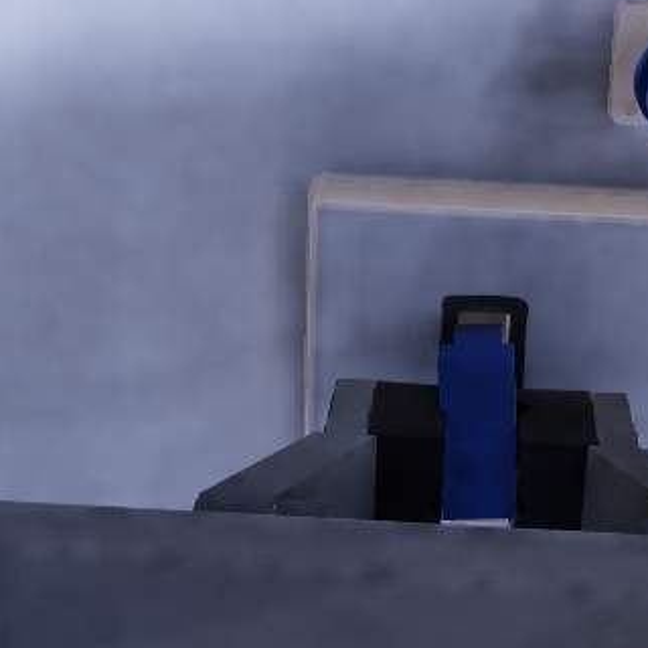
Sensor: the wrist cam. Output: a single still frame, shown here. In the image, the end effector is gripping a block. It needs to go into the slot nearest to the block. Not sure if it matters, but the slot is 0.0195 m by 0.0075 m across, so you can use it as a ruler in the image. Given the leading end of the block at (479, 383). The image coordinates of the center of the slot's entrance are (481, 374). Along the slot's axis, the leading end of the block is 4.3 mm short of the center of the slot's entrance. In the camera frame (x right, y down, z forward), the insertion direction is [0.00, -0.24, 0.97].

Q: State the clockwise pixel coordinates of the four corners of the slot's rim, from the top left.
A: (458, 310), (510, 313), (503, 436), (452, 434)
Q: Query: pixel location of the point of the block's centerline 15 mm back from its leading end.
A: (479, 438)
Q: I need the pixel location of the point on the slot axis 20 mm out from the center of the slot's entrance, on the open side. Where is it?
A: (480, 445)
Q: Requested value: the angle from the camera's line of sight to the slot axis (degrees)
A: 26°
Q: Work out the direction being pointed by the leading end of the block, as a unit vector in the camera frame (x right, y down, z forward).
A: [0.00, -0.25, 0.97]
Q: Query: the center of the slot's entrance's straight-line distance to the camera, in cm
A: 18.4 cm
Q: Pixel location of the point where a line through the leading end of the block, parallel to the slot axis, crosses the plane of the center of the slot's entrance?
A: (480, 370)
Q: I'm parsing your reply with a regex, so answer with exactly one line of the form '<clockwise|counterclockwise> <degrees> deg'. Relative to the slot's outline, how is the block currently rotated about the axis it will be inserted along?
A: counterclockwise 5 deg
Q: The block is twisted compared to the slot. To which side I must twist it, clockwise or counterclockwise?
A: Clockwise
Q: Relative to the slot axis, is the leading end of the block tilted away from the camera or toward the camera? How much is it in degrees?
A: toward, 1°
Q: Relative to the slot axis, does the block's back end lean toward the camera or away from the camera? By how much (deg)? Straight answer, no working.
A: away, 1°
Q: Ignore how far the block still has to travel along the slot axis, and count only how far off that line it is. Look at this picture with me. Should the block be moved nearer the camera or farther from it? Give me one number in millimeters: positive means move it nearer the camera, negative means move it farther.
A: -0.7 mm
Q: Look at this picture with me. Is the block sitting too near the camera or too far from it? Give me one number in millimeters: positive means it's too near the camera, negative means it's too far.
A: +0.7 mm
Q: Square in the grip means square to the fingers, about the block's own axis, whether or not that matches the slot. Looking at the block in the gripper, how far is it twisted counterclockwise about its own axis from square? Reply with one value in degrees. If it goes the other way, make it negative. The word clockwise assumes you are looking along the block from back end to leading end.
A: 5
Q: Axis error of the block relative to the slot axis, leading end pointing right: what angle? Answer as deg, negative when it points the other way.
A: 0
